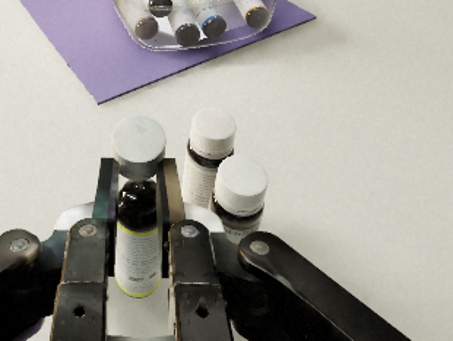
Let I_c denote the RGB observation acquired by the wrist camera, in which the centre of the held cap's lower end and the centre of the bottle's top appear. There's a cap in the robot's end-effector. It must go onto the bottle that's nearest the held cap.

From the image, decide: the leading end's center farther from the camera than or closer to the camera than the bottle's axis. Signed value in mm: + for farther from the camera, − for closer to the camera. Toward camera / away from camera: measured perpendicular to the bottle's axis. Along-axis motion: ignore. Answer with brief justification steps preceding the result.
Leading end at x=137, y=155, bottle at x=140, y=191
Gap along the axis ≈ 22.1 mm
Pushed straight on, it lands at x=137, y=189
Its miss has a component of 1.5 px farther from the camera
Scale that way ≈ 2.02 px/mm
Offset = 1.5 / 2.02 = 0.7 mm
So: +0.7
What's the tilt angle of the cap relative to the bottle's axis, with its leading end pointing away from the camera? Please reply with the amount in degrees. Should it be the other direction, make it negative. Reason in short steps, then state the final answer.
If it were straight, the cap would be seen about 40° from end-on
It's seen about 29° from end-on
Its top leans 40 - 29 = 11° closer to the camera, so its leading end points farther from the camera
So: +11
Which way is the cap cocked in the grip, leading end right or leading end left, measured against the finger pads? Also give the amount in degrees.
1° left
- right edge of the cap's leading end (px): x=164, y=156
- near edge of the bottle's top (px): x=140, y=208
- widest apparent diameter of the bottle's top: 37 px
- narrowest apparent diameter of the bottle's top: 32 px
